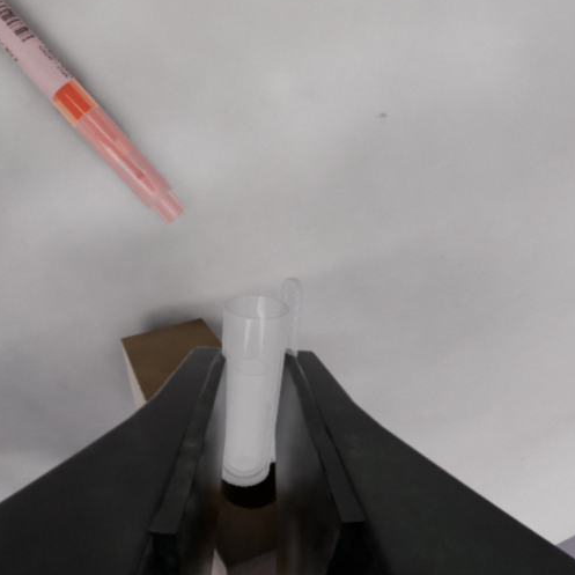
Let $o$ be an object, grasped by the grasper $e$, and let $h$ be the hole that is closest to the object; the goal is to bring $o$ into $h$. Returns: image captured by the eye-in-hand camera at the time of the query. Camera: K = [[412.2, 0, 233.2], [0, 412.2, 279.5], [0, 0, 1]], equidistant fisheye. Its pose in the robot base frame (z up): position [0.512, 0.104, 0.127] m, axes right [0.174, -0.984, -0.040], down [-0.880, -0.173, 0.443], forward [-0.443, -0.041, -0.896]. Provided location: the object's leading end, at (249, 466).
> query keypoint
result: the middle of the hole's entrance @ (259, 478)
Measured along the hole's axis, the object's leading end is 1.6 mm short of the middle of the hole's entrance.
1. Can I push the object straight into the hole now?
No. Tilt the object's tail end 5 deg to the left and 8 deg toward the viewer, pivoting on its leading end. Shift the object 2.1 mm to the right and 2.3 mm toward the viewer. Then slide it straight in.
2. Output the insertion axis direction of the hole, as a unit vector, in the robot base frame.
[-0.98, -0.21, 0.00]
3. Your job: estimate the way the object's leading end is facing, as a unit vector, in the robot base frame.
[-0.98, -0.13, 0.15]
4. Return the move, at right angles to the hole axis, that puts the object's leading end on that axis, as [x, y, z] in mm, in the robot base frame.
[0.4, -2.1, 2.3]
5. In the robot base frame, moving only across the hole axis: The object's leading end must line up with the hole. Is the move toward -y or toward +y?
-y
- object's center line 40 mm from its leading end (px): (265, 302)
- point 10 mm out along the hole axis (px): (259, 450)
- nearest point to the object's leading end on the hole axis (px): (259, 474)
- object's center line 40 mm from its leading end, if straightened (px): (247, 317)
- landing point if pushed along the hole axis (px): (249, 470)
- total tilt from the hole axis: 10 deg
